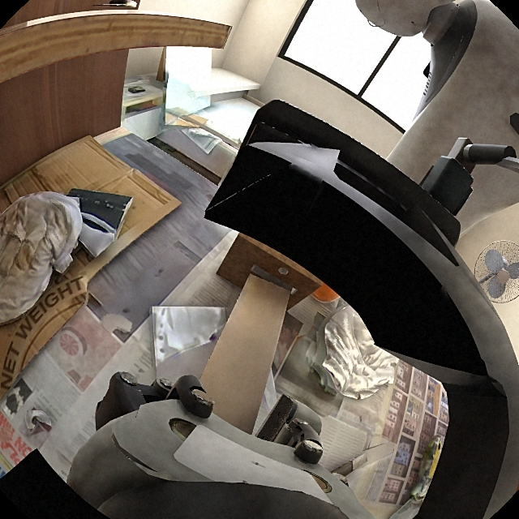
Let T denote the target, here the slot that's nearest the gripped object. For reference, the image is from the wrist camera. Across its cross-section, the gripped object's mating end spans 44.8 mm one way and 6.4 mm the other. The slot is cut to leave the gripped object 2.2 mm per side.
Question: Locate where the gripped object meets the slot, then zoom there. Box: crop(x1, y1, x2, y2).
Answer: crop(130, 240, 360, 470)
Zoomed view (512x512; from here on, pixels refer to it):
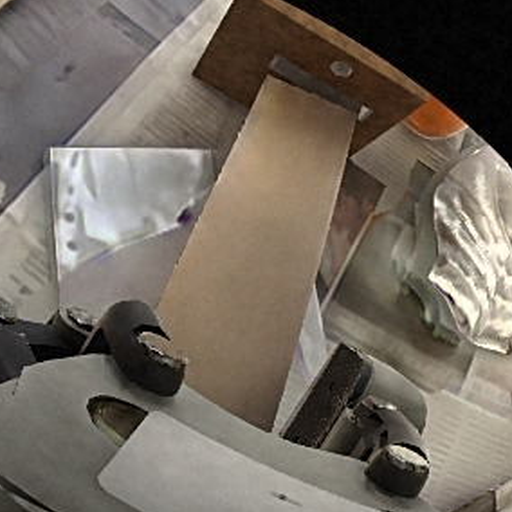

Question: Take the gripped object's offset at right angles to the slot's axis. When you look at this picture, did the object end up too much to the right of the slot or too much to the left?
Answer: left

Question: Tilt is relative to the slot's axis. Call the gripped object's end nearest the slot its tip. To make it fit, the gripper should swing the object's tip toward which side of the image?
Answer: Right

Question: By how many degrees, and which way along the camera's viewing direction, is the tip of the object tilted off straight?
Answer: 13° away from the camera

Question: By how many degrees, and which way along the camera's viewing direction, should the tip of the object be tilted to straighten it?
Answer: 13° toward the camera

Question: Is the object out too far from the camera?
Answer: No

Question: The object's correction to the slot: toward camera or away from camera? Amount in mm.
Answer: Away from camera, 3 mm.

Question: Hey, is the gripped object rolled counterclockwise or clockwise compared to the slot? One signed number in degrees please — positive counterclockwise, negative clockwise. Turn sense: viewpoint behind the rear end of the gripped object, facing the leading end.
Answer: 9

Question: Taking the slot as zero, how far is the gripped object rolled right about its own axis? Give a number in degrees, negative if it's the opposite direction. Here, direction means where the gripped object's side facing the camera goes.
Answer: -9

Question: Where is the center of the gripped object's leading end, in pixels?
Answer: (310, 98)

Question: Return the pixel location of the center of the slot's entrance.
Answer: (320, 89)

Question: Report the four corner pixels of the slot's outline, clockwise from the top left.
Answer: (280, 56), (369, 110), (358, 119), (271, 68)

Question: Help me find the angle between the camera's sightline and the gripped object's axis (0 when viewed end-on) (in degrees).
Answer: 41 degrees

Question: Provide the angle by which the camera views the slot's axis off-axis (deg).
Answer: 53 degrees

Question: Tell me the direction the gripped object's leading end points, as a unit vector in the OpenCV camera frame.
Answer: [0.24, -0.54, 0.81]

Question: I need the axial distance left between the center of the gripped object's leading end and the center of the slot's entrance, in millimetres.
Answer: 9 mm

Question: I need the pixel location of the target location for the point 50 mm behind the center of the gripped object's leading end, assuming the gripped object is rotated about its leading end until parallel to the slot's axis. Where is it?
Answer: (273, 190)

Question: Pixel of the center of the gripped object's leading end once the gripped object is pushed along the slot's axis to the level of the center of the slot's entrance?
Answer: (316, 83)
